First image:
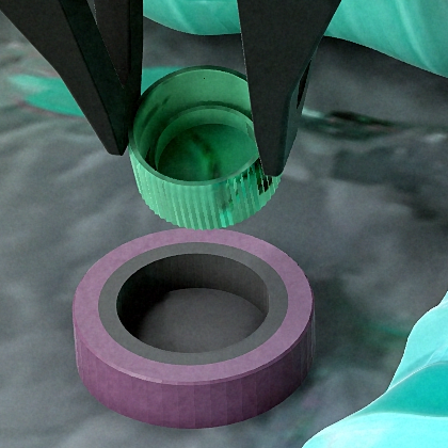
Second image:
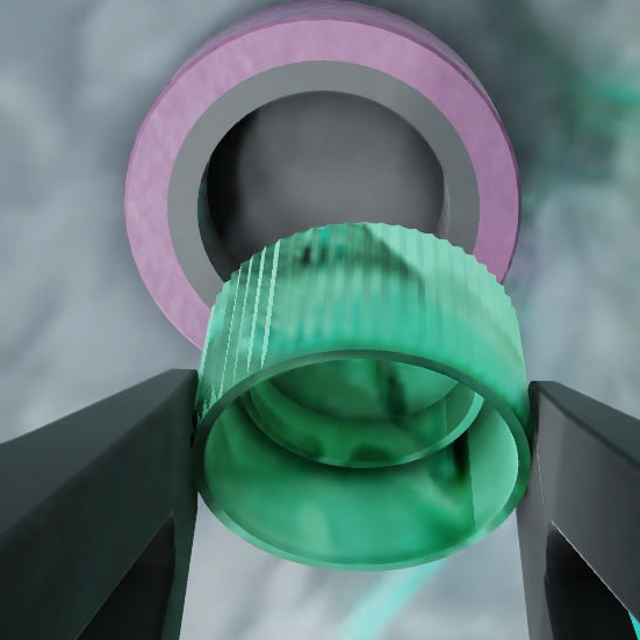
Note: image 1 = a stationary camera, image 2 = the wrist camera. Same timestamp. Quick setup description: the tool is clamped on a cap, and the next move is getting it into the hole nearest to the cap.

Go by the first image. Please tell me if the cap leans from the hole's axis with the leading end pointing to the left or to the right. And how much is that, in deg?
5.7 degrees right

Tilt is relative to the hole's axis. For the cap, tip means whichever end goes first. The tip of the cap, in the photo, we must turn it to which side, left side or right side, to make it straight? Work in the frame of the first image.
left

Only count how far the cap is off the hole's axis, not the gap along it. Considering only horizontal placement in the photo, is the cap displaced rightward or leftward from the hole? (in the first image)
It's displaced rightward.

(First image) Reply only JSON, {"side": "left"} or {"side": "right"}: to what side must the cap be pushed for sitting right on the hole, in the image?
{"side": "left"}

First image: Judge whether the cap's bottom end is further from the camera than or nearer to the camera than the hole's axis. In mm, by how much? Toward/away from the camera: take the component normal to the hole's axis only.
1.2 mm nearer

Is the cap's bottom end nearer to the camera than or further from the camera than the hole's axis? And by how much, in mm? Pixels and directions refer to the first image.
1.2 mm nearer

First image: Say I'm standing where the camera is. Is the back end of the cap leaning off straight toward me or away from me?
Toward

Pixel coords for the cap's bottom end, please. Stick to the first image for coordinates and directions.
(210, 170)

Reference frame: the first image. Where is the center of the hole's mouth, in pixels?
(193, 302)

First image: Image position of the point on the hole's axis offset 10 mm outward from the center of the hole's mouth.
(191, 267)

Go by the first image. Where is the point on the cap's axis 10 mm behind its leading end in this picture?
(204, 143)

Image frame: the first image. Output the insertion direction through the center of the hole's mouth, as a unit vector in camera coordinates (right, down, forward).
[0.05, 0.76, 0.65]

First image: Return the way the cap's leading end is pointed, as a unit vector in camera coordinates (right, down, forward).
[0.14, 0.52, 0.84]

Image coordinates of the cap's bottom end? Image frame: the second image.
(363, 336)

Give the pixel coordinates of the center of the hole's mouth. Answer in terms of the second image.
(324, 213)

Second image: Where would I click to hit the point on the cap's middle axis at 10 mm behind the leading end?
(362, 410)

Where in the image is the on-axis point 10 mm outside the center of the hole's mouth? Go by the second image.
(322, 240)

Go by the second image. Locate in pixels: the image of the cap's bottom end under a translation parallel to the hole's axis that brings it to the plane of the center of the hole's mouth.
(361, 213)

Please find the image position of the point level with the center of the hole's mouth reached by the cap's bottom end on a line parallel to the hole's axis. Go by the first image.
(215, 304)
